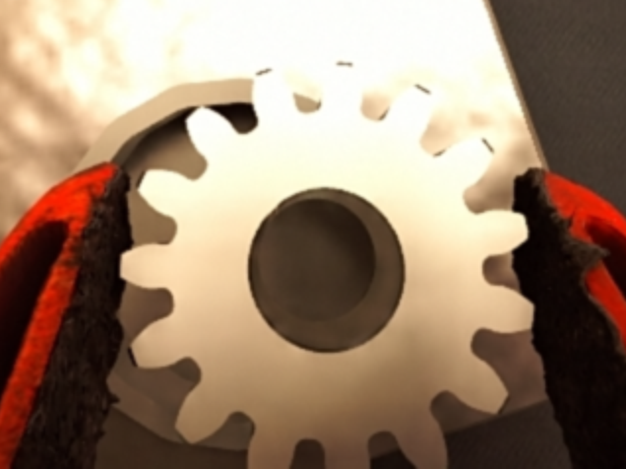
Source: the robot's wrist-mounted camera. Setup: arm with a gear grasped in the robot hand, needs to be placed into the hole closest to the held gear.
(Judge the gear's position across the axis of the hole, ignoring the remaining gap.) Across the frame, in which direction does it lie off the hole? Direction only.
right
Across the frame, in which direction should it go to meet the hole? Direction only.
left
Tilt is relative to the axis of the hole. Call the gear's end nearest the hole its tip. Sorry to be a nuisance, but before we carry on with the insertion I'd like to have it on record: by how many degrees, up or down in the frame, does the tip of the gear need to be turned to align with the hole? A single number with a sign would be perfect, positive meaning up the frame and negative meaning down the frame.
+8°
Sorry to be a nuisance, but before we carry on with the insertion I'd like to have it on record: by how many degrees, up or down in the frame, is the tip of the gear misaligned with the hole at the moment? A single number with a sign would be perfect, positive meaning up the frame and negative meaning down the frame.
-8°
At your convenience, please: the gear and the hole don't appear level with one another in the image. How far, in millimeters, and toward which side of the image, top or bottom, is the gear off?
Toward the top, 3.8 mm
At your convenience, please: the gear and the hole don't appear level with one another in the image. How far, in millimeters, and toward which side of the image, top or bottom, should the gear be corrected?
Toward the bottom, 3.8 mm
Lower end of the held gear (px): (316, 258)
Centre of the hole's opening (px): (227, 258)
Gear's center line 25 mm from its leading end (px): (326, 268)
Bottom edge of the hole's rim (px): (226, 423)
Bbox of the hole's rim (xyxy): [73, 102, 381, 421]
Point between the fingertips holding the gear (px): (317, 220)
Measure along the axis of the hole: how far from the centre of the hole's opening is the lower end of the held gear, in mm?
Hard to tell from nearly end-on: roughly 18 to 33 mm. A side view would help.
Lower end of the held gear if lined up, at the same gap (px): (214, 288)
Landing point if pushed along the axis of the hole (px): (313, 233)
